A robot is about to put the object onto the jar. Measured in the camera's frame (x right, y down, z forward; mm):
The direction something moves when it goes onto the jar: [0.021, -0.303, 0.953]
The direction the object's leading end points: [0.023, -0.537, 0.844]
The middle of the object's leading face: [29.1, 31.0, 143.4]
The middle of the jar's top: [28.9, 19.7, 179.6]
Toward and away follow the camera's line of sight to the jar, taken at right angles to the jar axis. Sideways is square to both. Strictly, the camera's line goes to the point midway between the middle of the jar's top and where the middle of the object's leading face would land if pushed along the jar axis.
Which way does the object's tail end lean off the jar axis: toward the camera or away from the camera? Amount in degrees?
away, 14°

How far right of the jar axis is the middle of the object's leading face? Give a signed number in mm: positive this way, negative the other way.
1.1

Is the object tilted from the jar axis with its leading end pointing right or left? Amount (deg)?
right, 5°
